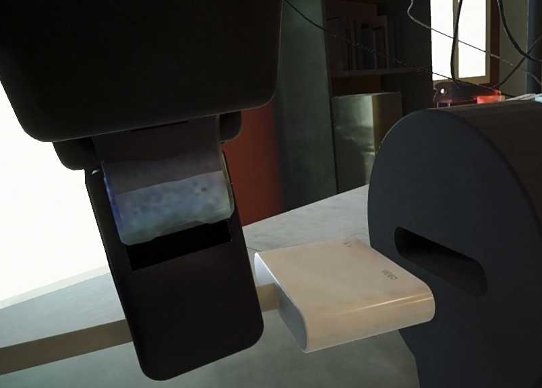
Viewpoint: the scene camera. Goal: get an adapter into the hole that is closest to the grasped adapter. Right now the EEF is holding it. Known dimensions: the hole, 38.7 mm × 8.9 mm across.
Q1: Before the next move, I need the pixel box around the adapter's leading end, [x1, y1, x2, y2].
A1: [350, 233, 435, 327]

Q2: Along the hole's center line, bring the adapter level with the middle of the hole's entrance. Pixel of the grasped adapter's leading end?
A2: (443, 258)

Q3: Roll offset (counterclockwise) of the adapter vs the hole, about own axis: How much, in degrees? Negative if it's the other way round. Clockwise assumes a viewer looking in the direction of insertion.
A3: -3

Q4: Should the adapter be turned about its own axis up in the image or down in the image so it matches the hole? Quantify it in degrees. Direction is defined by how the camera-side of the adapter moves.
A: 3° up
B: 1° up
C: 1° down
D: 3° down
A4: A

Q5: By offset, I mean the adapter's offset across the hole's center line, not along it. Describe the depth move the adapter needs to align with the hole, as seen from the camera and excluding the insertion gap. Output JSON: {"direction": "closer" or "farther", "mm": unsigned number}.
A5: {"direction": "farther", "mm": 4}

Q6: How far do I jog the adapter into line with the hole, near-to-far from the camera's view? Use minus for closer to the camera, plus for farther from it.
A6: +4 mm

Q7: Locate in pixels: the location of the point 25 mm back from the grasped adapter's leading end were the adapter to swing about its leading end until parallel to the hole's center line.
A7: (280, 299)

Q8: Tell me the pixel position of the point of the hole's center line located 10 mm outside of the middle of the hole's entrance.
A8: (399, 266)

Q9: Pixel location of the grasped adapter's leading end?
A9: (386, 273)

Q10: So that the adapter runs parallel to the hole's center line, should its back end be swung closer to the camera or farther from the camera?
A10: Farther

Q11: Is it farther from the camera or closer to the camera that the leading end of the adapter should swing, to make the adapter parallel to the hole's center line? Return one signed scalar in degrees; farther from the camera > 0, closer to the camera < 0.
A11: -2

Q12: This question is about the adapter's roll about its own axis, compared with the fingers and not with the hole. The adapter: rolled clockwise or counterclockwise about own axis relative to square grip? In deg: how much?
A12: 4° clockwise

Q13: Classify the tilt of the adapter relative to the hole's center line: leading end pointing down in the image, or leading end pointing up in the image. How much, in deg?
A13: 2° down

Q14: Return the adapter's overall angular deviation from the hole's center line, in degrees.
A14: 3
